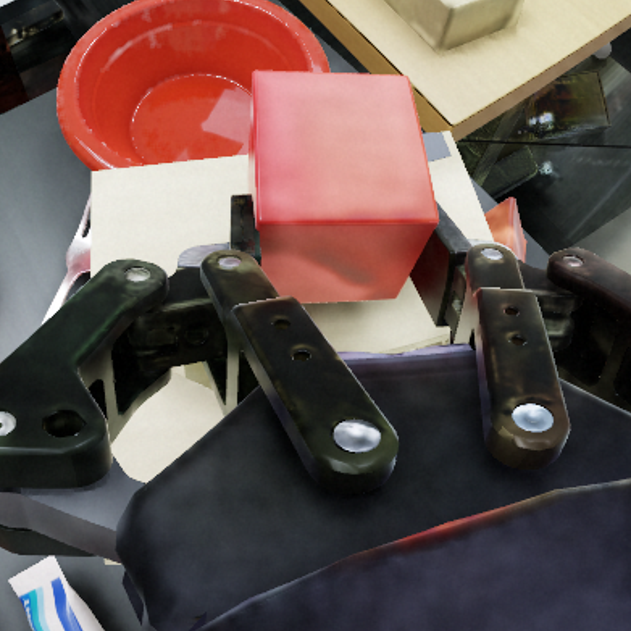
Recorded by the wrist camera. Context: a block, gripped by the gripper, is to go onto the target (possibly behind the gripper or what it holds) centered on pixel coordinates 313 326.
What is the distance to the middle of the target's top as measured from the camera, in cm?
19.7 cm

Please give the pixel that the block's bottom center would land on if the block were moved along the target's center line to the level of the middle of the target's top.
(314, 253)

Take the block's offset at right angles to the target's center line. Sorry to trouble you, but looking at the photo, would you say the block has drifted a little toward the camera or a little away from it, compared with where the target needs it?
away

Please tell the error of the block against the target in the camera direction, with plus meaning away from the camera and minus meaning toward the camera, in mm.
+25.5 mm

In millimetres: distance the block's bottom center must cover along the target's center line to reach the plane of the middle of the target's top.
14.4 mm

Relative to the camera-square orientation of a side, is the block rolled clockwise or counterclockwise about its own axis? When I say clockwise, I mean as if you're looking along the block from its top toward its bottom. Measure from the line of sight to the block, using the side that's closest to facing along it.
counterclockwise

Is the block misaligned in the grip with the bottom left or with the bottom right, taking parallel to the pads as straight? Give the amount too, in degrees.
2° right

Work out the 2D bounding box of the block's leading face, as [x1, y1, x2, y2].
[247, 169, 397, 306]

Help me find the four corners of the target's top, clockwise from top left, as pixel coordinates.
(90, 170), (449, 128), (569, 478), (101, 569)

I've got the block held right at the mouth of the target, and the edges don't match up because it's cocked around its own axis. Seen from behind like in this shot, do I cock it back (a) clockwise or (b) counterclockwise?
b

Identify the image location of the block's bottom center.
(319, 234)

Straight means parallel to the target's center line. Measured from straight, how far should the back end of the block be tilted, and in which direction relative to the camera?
3°, away from the camera

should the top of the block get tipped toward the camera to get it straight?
no

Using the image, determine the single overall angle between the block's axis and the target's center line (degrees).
3
